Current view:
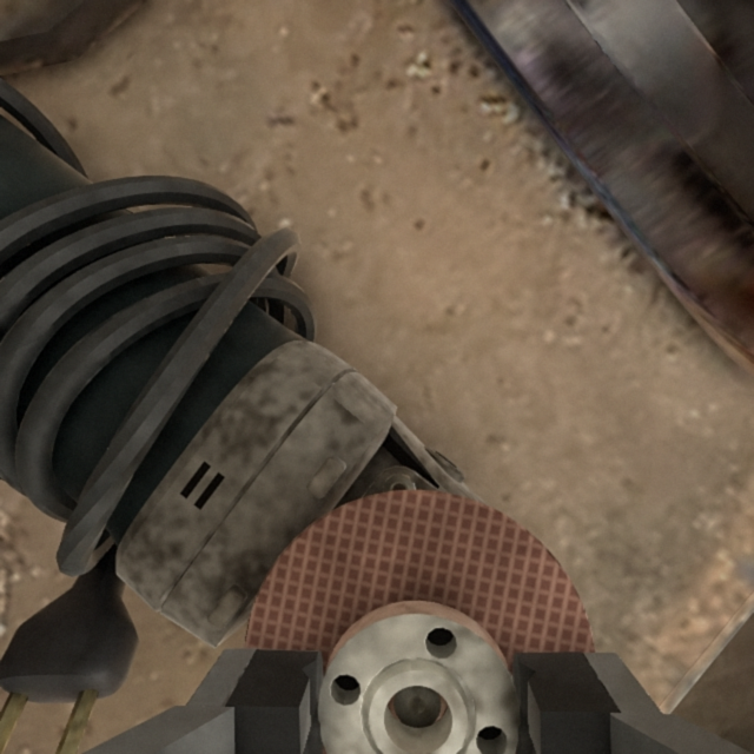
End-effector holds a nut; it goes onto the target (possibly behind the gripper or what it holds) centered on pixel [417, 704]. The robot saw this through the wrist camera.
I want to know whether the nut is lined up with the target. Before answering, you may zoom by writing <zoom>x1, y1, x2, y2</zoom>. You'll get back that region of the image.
<zoom>240, 424, 570, 754</zoom>
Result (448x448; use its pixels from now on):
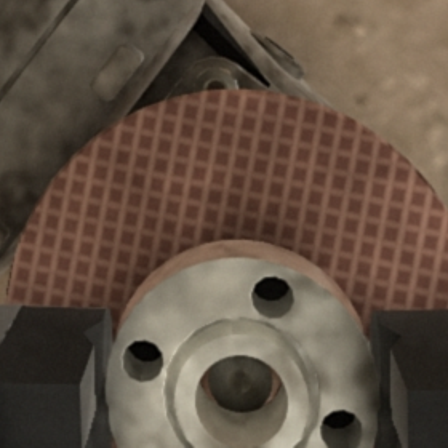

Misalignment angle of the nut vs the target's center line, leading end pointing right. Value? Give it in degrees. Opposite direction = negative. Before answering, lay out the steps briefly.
Leading end at [240, 369]
10 mm back along its center line: [242, 426]
If it were straight, that would be at [241, 425]
The difference has a component of 0.3 px right
At about 9.83 px/mm, that's 0.3 / 9.83 = 0.0 mm
Its rear end leans asin(0.0 / 10) = 0° that way
=> 0

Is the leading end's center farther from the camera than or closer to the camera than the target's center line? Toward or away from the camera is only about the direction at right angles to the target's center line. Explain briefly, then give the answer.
Leading end at [240, 369], target at [240, 381]
Gap along the axis ≈ 1.4 mm
Pushed straight on, it lands at [240, 362]
Its miss has a component of 18.6 px closer to the camera
Scale that way ≈ 8.59 px/mm
Offset = 18.6 / 8.59 = 2.2 mm
=> Closer

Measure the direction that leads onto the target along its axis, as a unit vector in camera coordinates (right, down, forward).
[0.07, 0.02, 1.00]

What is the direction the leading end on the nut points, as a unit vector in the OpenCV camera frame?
[0.06, 0.01, 1.00]

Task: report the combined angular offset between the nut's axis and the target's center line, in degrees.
1
